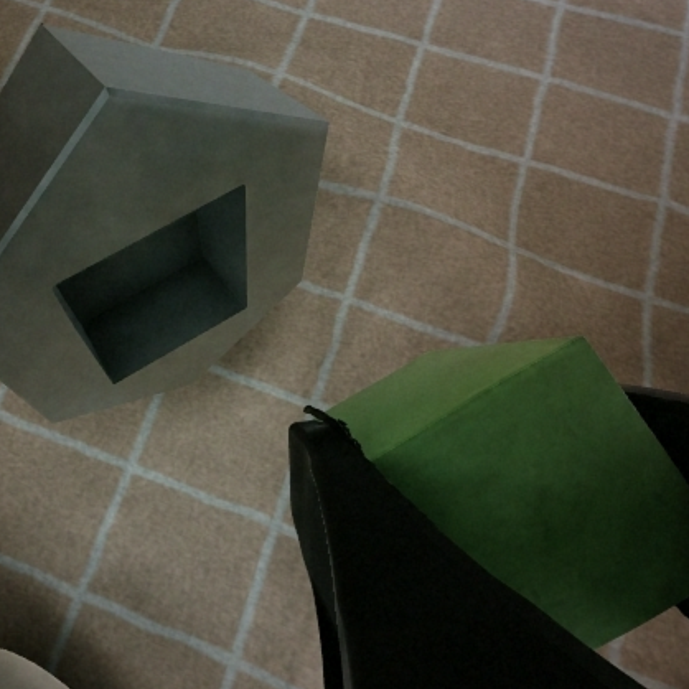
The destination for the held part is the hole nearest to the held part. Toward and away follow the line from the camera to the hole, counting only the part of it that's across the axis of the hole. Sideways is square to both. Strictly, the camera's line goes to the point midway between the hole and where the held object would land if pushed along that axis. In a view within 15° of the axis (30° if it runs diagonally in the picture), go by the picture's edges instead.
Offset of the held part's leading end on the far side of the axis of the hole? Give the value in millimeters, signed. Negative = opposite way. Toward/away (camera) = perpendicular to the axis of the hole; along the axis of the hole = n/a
14.0
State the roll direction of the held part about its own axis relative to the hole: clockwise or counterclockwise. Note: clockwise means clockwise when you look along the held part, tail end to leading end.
Counterclockwise
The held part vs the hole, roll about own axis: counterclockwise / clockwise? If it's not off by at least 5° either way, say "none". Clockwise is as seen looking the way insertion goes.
Counterclockwise
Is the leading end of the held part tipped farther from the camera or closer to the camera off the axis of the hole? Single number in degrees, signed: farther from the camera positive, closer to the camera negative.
-24.0
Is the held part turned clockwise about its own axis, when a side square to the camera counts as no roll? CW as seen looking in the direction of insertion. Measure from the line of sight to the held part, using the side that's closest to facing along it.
Yes
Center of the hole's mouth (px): (168, 300)
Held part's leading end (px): (397, 393)
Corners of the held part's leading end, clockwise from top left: (285, 433), (428, 349), (582, 328), (348, 466)
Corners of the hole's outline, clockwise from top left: (47, 289), (245, 181), (247, 308), (113, 385)
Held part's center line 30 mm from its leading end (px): (500, 552)
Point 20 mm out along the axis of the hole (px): (223, 376)
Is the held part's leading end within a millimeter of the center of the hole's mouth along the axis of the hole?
No
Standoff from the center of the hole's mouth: 36.4 mm
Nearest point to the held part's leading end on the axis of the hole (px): (282, 457)
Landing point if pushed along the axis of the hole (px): (268, 263)
